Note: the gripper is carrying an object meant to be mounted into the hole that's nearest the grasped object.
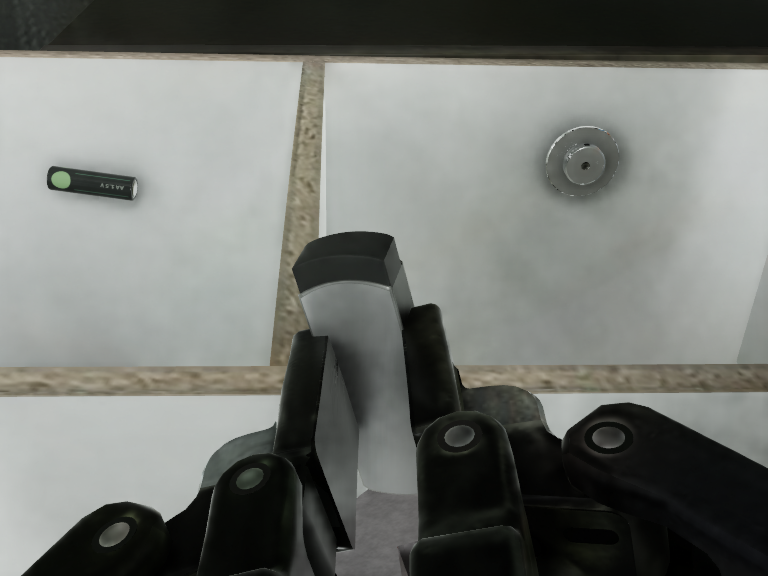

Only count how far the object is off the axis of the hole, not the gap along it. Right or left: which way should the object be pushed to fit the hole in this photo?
It should be pushed to the right.
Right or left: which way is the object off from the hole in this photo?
It's off to the left.
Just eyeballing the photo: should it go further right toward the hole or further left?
It should go further right.
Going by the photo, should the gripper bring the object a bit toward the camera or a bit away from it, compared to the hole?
A bit away from the camera, 2.0 mm.
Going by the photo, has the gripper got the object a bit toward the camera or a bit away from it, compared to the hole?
A bit toward the camera, 2.0 mm.
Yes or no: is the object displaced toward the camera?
Yes
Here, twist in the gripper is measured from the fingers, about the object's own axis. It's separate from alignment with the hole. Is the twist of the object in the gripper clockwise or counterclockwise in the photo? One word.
clockwise
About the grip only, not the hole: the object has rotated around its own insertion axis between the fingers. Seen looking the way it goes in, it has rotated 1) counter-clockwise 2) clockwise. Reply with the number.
2
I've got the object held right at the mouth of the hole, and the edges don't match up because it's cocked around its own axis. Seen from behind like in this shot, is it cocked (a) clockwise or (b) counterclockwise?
a
